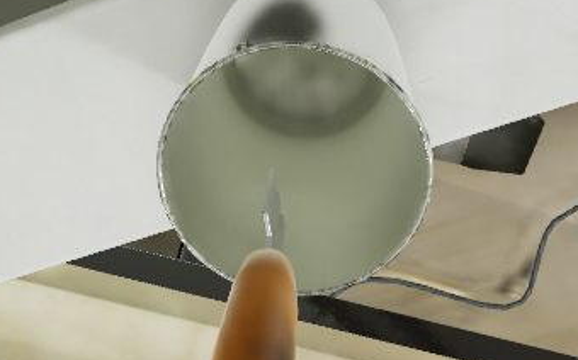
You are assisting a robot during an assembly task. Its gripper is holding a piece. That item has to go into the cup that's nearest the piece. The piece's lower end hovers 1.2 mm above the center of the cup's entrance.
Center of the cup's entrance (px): (293, 178)
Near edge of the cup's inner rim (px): (308, 49)
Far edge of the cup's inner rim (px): (280, 291)
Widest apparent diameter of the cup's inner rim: 265 px
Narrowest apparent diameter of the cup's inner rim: 242 px
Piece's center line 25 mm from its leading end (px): (269, 245)
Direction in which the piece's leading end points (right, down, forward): [0.07, -0.51, 0.85]
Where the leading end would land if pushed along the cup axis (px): (278, 194)
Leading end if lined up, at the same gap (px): (293, 181)
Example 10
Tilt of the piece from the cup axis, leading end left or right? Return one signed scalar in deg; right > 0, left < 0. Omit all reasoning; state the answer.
1
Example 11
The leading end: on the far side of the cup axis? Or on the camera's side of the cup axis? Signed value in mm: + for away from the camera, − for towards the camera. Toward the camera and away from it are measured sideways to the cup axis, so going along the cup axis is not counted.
4.6
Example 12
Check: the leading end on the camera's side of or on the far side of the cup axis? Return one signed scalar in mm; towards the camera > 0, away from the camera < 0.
-4.6
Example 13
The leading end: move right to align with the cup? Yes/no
Yes
